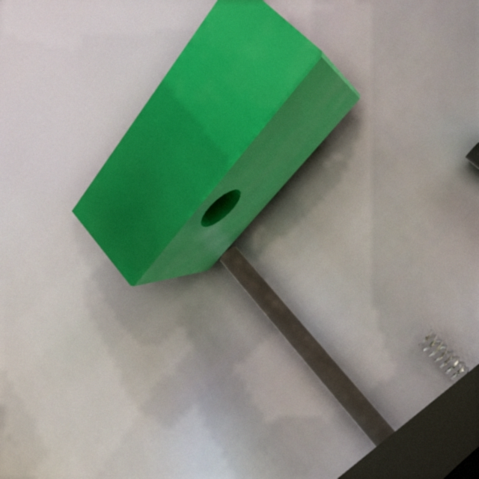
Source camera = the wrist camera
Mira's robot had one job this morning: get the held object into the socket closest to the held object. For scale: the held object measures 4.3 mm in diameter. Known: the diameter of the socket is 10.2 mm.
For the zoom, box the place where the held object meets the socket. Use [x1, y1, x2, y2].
[90, 190, 350, 450]
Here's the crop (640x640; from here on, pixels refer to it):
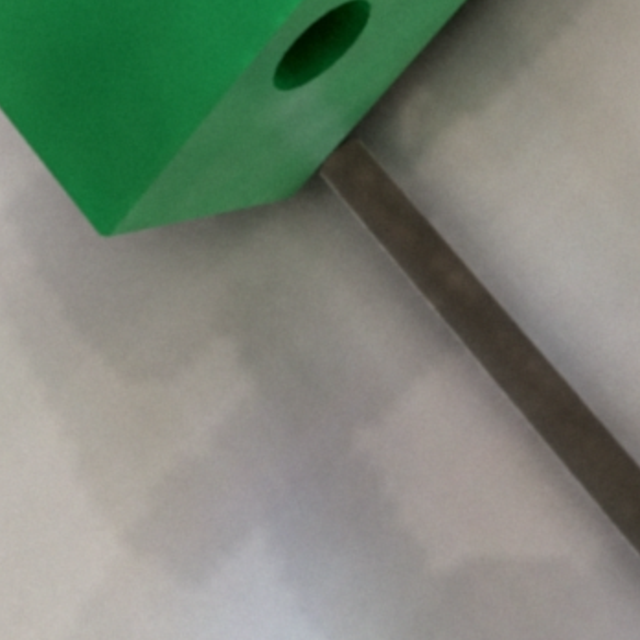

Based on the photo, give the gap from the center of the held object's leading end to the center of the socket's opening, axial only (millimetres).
6.1

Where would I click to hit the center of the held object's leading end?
(340, 157)

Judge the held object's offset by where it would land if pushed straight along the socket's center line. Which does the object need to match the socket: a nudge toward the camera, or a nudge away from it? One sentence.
It needs a nudge toward the camera.

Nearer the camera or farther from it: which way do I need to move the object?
Nearer the camera.

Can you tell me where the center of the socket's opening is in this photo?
(322, 45)

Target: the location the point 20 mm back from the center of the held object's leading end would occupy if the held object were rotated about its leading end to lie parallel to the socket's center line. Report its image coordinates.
(501, 337)

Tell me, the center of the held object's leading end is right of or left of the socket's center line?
left

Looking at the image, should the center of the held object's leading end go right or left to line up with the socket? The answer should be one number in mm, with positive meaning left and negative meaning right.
-5.1

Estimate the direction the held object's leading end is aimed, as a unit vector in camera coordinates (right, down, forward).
[-0.62, -0.71, 0.34]

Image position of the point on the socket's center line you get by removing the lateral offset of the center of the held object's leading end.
(371, 98)

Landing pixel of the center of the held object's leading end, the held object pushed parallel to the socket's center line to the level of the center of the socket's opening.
(295, 106)

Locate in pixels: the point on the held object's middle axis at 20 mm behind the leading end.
(495, 340)

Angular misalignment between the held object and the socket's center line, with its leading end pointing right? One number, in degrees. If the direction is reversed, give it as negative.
1

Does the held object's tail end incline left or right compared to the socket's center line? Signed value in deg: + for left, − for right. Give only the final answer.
1

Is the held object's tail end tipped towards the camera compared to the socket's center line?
yes
